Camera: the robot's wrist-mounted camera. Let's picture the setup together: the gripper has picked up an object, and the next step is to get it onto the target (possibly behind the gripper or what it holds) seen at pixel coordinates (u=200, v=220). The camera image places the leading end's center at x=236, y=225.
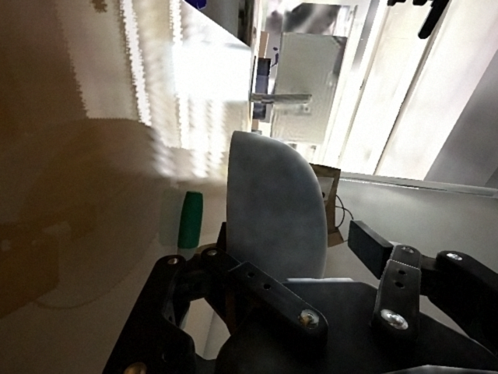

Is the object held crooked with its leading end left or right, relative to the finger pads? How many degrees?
89° left

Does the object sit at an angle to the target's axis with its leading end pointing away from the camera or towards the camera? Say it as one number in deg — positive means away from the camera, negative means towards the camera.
-1

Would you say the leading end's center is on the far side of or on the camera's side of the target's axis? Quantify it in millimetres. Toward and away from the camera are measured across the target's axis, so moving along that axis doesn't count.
Can't tell exactly from this view: somewhere between 6.0 mm to the camera's side and 10.0 mm to the far side. I'd look again from closer, or from another side.

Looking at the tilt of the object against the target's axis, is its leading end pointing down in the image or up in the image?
down

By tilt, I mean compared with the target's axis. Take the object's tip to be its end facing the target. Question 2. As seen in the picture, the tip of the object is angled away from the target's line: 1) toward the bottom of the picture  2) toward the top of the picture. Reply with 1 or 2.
1

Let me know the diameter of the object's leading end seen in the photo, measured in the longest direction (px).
208

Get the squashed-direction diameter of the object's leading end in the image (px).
16

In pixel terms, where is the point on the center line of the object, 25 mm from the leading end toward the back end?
x=262, y=225

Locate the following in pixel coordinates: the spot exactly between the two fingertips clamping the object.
x=287, y=226

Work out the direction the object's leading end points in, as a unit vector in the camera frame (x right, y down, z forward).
[-1.00, 0.01, 0.01]

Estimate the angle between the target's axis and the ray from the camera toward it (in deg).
75

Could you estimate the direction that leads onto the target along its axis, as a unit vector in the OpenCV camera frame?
[-0.99, -0.12, 0.05]

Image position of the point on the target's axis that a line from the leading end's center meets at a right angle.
x=236, y=225

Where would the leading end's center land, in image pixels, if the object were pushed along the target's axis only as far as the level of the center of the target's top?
x=200, y=220

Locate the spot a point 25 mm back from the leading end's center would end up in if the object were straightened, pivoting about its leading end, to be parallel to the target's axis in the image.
x=262, y=228
